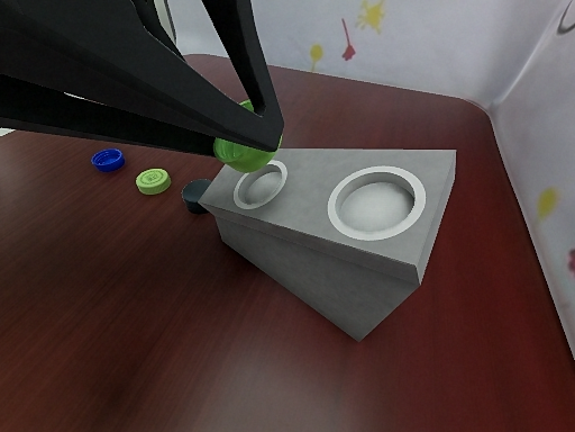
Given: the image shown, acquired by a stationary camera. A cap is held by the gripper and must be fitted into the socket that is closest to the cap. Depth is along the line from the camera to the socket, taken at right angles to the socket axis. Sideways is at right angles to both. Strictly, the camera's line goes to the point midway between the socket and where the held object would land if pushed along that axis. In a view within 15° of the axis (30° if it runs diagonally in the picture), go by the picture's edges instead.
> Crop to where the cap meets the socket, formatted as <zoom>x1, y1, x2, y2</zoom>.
<zoom>190, 90, 420, 320</zoom>
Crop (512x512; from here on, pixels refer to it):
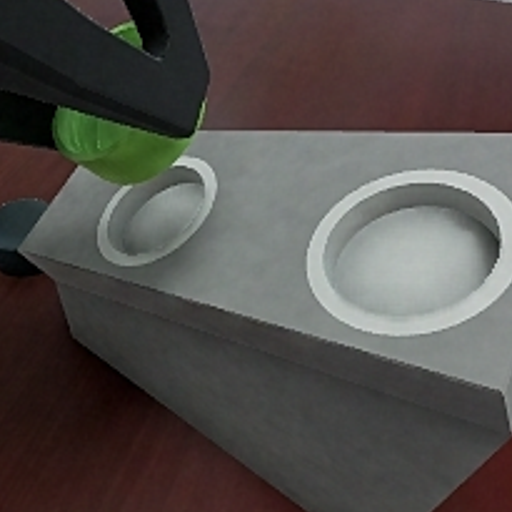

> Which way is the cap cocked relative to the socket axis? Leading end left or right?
Right

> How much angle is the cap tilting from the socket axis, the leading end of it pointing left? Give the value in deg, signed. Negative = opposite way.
-12

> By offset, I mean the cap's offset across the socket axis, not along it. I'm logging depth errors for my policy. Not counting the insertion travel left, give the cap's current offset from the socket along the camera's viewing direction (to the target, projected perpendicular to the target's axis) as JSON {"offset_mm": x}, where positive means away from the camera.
{"offset_mm": -18}

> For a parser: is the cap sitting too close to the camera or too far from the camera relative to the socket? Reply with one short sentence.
It is too close to the camera.

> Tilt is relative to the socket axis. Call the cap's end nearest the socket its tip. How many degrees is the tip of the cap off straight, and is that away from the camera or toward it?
9°, away from the camera

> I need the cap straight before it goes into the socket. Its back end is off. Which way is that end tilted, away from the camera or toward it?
Toward the camera.
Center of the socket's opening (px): [154, 208]
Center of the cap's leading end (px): [149, 124]
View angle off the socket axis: 56°
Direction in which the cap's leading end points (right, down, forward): [0.54, 0.30, 0.78]
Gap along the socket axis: 29 mm
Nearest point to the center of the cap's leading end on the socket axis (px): [85, 129]
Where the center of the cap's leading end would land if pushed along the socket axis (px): [214, 212]
